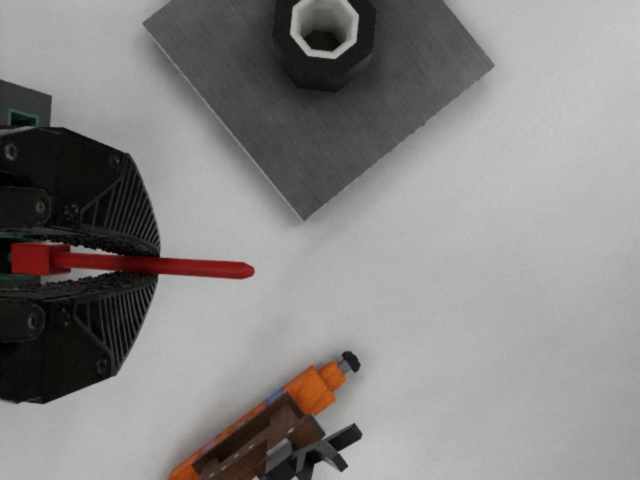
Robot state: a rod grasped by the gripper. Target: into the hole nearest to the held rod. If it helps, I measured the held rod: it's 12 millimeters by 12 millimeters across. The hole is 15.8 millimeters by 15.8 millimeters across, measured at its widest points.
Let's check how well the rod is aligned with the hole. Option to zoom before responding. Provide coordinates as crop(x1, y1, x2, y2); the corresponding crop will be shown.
crop(0, 210, 110, 320)
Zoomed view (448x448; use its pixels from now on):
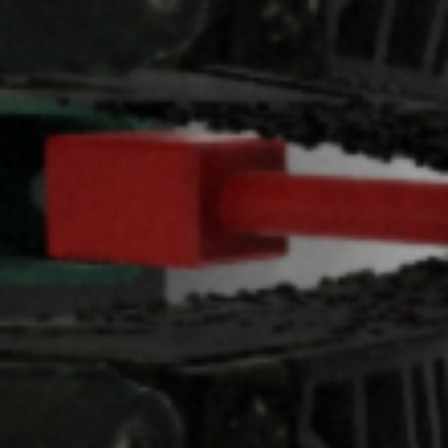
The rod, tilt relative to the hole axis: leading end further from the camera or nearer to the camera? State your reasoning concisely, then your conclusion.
If it were straight, the rod would be seen about 33° from end-on
It's seen about 38° from end-on
Its back end leans 38 - 33 = 5° further from the camera, so its leading end points nearer to the camera
Final answer: nearer
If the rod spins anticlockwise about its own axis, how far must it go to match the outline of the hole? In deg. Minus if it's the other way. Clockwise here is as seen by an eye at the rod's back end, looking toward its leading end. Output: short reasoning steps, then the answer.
Across its leading end, its midline runs from (45, 164) to (46, 215)
Matched to the hole, that would run from (47, 163) to (44, 215)
So it's rolled about 5° anticlockwise
Final answer: -5
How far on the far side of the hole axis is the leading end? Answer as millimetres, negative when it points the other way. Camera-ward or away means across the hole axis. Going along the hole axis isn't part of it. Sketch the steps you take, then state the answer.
Leading end at (45, 189), hole at (61, 191)
Gap along the axis ≈ 4.6 mm
Pushed straight in, it lands at (17, 187)
Its miss has a component of 43.8 px nearer to the camera
Scale that way ≈ 9.4 px/mm
Offset = 43.8 / 9.4 = 4.7 mm
Final answer: -4.7
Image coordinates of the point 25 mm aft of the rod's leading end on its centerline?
(228, 200)
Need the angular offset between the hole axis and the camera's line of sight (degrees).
33
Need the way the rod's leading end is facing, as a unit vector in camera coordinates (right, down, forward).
[-0.93, -0.03, 0.38]
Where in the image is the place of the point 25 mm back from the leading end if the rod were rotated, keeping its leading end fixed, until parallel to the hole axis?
(207, 200)
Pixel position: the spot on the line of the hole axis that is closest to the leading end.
(89, 193)
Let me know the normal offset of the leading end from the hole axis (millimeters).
4.7
